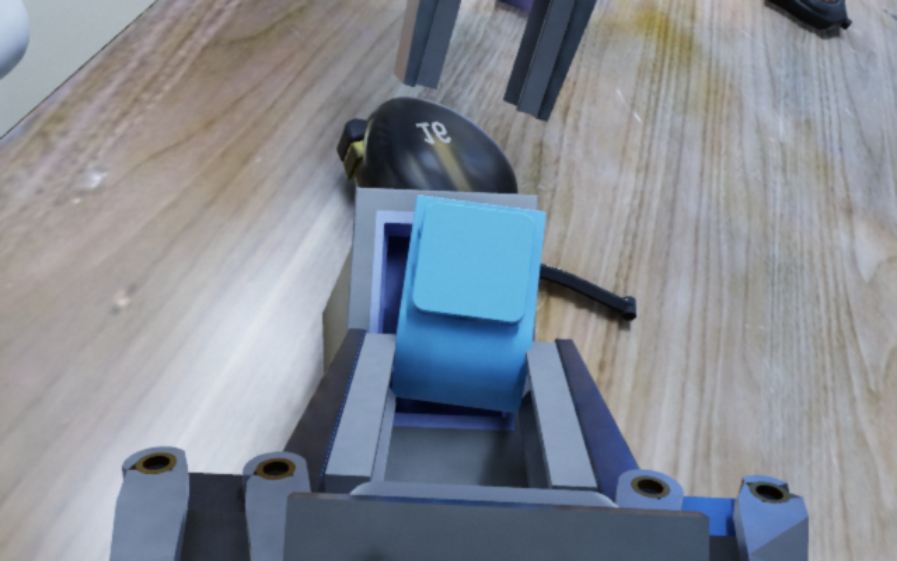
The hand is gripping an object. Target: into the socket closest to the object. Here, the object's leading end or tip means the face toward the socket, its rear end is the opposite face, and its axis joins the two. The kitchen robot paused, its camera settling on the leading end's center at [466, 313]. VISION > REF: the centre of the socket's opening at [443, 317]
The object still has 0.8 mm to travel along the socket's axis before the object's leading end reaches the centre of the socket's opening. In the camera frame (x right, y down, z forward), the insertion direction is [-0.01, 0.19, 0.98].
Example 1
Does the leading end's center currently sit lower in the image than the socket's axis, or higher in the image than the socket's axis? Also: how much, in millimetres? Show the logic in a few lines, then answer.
Leading end at [466, 313], socket at [443, 317]
Gap along the axis ≈ 0.8 mm
Pushed straight in, it lands at [466, 313]
Its miss has a component of 4.1 px up in the image
Scale that way ≈ 3.8 px/mm
Offset = 4.1 / 3.8 = 1.1 mm
Final answer: Higher, 1.1 mm
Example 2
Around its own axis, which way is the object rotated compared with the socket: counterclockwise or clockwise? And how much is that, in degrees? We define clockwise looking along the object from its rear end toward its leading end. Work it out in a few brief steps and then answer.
Across its leading end, its midline runs from [406, 305] to [526, 321]
Matched to the socket, that would run from [405, 310] to [527, 315]
So it's rolled about 5° clockwise
Final answer: Clockwise, 5°
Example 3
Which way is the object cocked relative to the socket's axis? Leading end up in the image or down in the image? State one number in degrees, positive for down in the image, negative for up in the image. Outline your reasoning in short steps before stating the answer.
Leading end at [466, 313]
20 mm back along its center line: [469, 297]
If it were straight, that would be at [468, 299]
The difference has a component of 2.2 px up in the image
At about 4.2 px/mm, that's 2.2 / 4.2 = 0.5 mm
Its rear end leans asin(0.5 / 20) = 1° that way, so its leading end points down in the image
Final answer: 1
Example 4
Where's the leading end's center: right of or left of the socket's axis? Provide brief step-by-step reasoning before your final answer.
Leading end at [466, 313], socket at [443, 317]
Gap along the axis ≈ 0.8 mm
Pushed straight in, it lands at [466, 313]
Its miss has a component of 22.6 px right
Scale that way ≈ 3.84 px/mm
Offset = 22.6 / 3.84 = 5.9 mm
Final answer: Right
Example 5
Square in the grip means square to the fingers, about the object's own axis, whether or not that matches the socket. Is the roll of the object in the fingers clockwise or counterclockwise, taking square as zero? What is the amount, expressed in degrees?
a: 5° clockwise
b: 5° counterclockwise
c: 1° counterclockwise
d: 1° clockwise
a
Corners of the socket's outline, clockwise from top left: [384, 222], [511, 227], [506, 417], [373, 411]
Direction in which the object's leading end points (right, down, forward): [-0.01, 0.22, 0.98]
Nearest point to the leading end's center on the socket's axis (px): [443, 317]
